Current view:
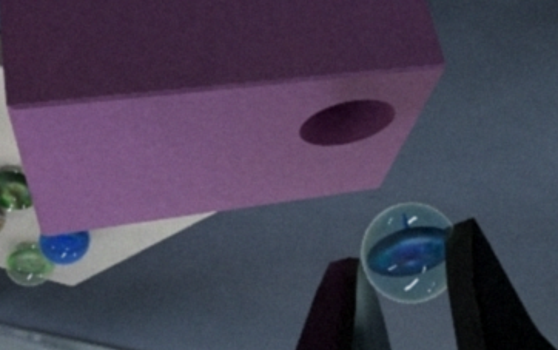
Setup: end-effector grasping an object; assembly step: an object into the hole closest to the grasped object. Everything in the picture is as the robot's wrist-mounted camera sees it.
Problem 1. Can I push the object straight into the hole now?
Not yet. Tilt the object's tail end 16° away from the camera, pivoting on its leading end. Shift the object 4.2 mm left and 3.1 mm toward the camera. Then push it straight in.
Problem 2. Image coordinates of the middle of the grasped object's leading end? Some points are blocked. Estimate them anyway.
(400, 212)
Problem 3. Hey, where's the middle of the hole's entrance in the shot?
(347, 123)
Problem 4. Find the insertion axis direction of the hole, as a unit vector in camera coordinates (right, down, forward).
[-0.26, -0.88, 0.40]
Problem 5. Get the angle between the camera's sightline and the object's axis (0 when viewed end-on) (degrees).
56°
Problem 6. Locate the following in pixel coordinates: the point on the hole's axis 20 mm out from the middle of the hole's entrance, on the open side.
(379, 250)
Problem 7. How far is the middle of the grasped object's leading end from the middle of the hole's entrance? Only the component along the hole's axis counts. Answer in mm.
14.5 mm
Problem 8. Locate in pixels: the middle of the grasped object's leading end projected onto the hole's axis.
(370, 213)
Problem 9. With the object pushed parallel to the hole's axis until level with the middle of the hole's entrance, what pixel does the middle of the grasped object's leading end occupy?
(377, 124)
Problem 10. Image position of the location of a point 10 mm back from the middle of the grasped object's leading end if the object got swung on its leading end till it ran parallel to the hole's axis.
(418, 278)
